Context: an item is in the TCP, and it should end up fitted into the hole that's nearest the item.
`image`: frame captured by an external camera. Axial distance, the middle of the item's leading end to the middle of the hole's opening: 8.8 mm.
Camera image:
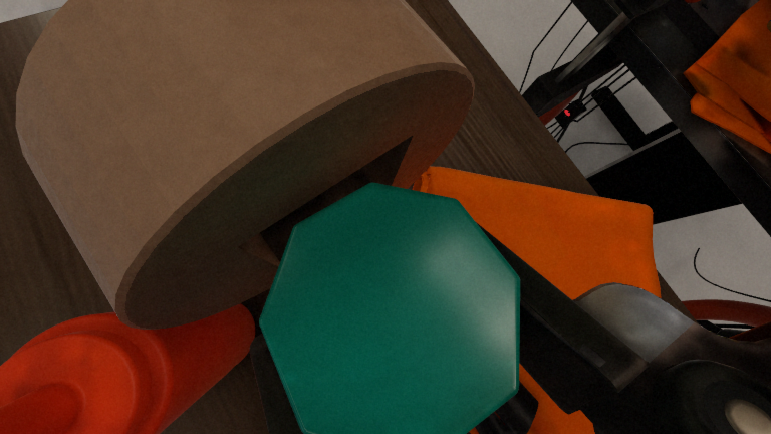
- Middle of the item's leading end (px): (348, 240)
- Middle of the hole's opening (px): (336, 215)
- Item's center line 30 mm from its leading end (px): (424, 359)
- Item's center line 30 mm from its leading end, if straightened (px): (427, 347)
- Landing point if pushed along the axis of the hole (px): (326, 212)
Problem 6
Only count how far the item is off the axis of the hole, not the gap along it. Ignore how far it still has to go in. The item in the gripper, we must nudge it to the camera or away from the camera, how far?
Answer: Away from the camera, 9 mm.
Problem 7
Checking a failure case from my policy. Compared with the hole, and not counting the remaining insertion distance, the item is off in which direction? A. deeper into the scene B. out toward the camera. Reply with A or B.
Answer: B
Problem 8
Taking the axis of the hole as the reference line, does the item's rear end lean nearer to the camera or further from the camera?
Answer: Nearer
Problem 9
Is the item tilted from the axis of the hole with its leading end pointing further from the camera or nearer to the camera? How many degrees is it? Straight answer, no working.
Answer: Further, 13°
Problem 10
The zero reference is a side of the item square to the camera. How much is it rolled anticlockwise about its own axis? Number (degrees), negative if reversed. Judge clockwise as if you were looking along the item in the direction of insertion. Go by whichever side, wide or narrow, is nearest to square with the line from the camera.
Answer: -4
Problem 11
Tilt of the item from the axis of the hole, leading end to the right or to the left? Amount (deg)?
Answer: Right, 4°
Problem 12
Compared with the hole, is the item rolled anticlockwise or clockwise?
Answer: Anticlockwise
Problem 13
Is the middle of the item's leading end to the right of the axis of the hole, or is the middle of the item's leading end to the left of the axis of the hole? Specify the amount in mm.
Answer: Left, 2 mm
